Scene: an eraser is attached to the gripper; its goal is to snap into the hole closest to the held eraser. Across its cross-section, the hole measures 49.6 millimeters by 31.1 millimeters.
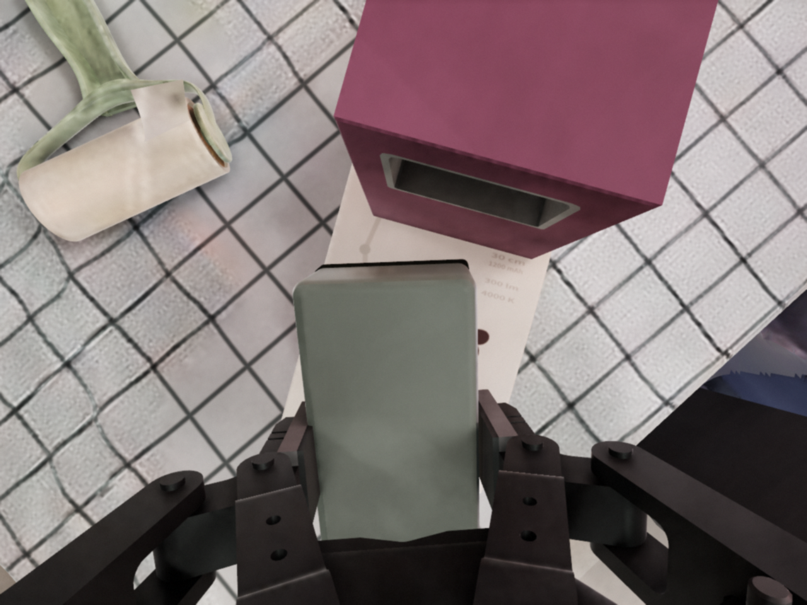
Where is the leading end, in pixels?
(387, 268)
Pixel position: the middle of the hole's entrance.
(472, 195)
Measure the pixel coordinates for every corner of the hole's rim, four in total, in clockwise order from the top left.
(388, 155), (573, 205), (539, 227), (392, 187)
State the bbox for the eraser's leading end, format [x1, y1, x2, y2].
[291, 256, 474, 282]
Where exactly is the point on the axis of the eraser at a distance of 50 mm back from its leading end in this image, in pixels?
(397, 425)
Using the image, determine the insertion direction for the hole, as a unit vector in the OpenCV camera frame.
[0.27, -0.96, 0.01]
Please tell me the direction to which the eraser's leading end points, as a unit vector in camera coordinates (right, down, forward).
[-0.05, -0.97, -0.26]
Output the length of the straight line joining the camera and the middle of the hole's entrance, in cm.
13.8 cm
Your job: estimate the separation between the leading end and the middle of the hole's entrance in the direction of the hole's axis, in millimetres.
27 mm
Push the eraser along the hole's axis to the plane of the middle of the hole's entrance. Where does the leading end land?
(413, 175)
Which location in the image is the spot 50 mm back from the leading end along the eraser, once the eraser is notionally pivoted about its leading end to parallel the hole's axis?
(340, 437)
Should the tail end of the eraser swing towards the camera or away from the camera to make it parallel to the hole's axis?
towards
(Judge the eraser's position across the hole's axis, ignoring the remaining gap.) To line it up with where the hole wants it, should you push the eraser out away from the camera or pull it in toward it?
Push out
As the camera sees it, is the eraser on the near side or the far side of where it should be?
the near side
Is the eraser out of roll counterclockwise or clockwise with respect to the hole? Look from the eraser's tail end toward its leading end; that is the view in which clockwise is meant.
counterclockwise
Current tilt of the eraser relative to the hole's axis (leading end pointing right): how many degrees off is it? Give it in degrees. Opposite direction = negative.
-17.7
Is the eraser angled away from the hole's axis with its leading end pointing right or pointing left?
left
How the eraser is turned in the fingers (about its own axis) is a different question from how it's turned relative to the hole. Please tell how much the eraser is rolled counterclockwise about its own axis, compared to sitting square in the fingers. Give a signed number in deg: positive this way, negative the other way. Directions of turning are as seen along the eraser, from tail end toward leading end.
6.6
